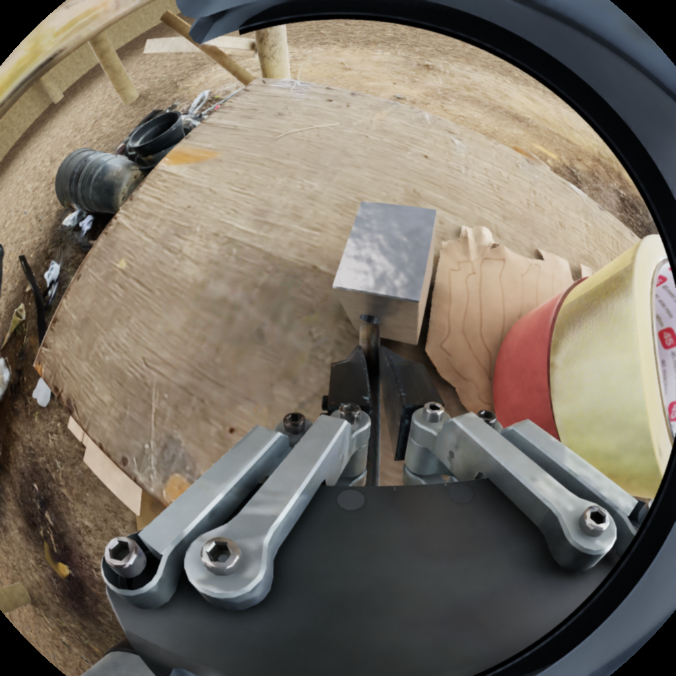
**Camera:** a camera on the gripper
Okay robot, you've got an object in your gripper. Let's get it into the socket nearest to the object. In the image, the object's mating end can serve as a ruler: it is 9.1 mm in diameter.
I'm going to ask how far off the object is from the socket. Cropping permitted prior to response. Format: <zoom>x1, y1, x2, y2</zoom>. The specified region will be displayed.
<zoom>300, 310, 400, 410</zoom>
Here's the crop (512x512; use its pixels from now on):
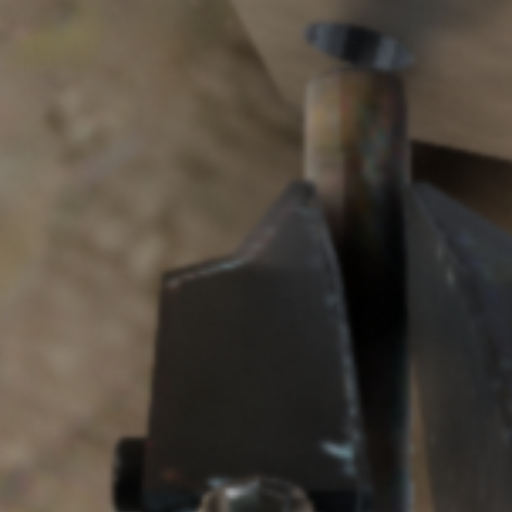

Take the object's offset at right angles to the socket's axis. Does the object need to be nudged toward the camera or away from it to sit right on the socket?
Toward it

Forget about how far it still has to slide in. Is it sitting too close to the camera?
No

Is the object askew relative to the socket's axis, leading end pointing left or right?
left

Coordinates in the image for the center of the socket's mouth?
[357, 46]

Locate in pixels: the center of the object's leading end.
[356, 74]

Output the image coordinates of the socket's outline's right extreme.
[413, 62]

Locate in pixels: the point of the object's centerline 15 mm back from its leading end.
[357, 239]

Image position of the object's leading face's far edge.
[352, 89]

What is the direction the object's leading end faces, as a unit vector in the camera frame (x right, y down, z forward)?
[0.02, -0.97, 0.26]

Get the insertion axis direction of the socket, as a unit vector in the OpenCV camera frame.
[0.28, -0.93, 0.24]

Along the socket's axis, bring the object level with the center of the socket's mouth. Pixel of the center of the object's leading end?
[358, 66]

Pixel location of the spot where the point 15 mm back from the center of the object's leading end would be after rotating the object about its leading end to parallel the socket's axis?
[312, 233]
